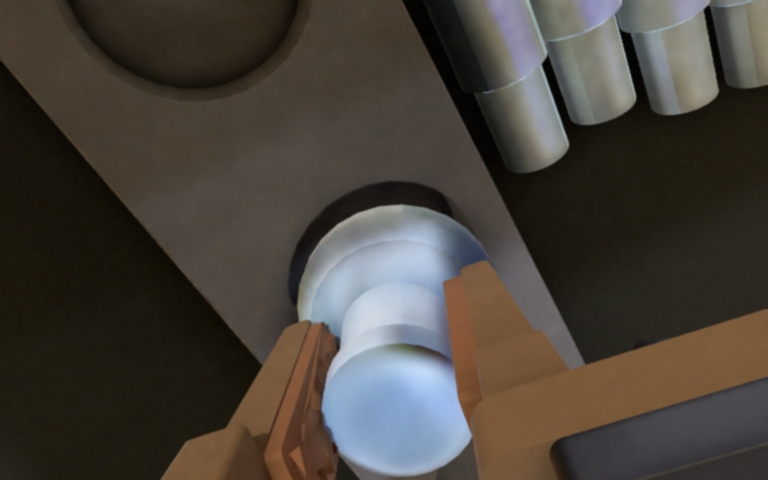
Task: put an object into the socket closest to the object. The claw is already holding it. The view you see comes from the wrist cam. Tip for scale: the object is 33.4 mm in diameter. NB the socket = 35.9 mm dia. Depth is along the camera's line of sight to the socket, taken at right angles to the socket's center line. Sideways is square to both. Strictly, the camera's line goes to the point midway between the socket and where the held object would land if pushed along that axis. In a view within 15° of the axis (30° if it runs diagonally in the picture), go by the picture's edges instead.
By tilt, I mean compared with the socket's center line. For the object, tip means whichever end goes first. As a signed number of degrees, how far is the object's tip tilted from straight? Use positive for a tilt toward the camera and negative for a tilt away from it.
-12°
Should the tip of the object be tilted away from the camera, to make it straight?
No
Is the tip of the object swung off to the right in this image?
Yes.
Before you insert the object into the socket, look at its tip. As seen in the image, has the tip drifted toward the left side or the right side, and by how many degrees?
The right side, 14 degrees
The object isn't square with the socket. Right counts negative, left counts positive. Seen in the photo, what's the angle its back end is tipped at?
14°
